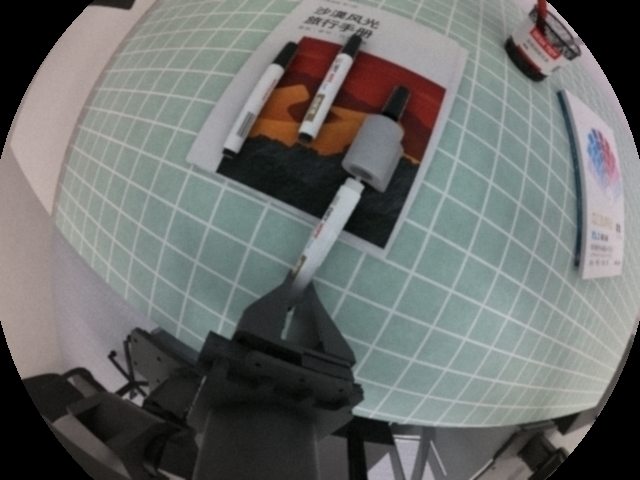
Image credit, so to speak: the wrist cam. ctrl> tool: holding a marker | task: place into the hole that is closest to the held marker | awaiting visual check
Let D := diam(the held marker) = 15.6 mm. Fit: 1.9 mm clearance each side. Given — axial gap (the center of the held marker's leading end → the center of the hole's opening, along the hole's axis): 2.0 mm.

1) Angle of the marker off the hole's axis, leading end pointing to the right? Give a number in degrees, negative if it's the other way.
3

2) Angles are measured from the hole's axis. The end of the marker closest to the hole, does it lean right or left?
It leans right.

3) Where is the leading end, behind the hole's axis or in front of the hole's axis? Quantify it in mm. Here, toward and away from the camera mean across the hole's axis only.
Hard to tell from this view: probably between 9.0 mm in front and 2.0 mm behind. A closer look or another angle would help.

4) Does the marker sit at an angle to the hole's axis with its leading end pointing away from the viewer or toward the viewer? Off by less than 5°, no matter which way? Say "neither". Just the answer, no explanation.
neither

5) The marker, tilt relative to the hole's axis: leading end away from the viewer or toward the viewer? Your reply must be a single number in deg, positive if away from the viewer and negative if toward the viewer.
-2
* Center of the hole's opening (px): (361, 173)
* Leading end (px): (359, 175)
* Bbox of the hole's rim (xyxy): [349, 166, 373, 180]
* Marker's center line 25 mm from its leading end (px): (343, 205)
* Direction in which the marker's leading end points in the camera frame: [0.50, -0.86, -0.09]
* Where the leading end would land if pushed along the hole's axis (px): (361, 173)
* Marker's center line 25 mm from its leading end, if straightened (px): (344, 205)
